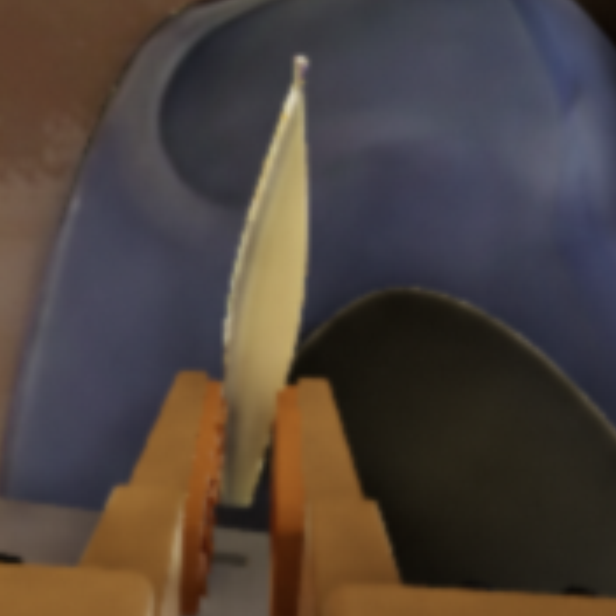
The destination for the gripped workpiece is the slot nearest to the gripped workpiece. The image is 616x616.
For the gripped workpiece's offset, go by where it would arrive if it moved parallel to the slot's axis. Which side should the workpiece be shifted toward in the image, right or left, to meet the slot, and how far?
Left, 0.9 mm

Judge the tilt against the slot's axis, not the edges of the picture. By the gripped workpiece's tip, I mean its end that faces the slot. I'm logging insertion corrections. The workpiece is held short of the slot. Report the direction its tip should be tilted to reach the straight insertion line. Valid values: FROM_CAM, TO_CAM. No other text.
TO_CAM

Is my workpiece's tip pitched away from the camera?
Yes.
